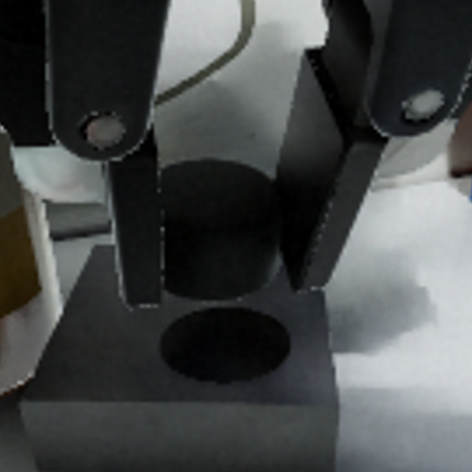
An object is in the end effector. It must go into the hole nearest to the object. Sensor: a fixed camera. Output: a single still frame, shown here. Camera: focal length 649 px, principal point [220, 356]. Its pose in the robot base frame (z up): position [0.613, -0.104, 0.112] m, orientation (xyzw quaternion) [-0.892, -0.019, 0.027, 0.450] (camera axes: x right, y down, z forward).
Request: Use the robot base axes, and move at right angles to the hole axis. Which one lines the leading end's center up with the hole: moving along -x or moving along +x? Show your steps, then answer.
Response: Move right ≈ 2.6 mm, along [1.00, 0.08, 0.00]
Move to the far side ≈ 1.1 mm, along [-0.08, 1.00, 0.00]
x: 2.6 × 1.0 + 1.1 × -0.08 = 2.5 mm
Final answer: +x

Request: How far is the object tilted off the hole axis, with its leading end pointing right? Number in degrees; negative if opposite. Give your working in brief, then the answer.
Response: Leading end at [209, 256]
10 mm back along its center line: [210, 214]
If it were straight, that would be at [207, 210]
The difference has a component of 2.8 px right
At about 5.14 px/mm, that's 2.8 / 5.14 = 0.5 mm
Its tail end leans asin(0.5 / 10) = 3° that way, so its leading end points left
Final answer: -3

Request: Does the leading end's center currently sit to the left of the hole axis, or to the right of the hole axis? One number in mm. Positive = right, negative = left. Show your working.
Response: Leading end at [209, 256], hole at [225, 341]
Gap along the axis ≈ 22.1 mm
Pushed straight in, it lands at [213, 345]
Its miss has a component of 11.5 px left
Scale that way ≈ 4.44 px/mm
Offset = 11.5 / 4.44 = 2.6 mm
Final answer: -2.6

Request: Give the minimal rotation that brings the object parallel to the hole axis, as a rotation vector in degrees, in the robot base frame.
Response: [-8, -4, 0]

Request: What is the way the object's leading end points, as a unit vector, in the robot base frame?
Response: [-0.07, 0.14, -0.99]

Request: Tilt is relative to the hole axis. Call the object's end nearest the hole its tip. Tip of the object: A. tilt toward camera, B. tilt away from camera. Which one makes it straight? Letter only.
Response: A

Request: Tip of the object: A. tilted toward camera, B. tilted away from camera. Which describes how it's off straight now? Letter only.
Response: B

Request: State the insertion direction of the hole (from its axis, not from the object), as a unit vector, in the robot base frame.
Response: [0.00, 0.00, -1.00]

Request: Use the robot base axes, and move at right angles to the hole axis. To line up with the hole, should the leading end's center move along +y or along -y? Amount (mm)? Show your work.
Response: Move right ≈ 2.6 mm, along [1.00, 0.08, 0.00]
Move to the far side ≈ 1.1 mm, along [-0.08, 1.00, 0.00]
y: 2.6 × 0.08 + 1.1 × 1.0 = 1.3 mm
Final answer: +y, 1.3 mm
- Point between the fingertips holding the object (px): [217, 260]
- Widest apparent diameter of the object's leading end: 142 px
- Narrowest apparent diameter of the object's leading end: 84 px
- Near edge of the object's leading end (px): [210, 302]
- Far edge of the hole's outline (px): [223, 306]
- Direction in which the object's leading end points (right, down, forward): [-0.03, 0.71, 0.71]
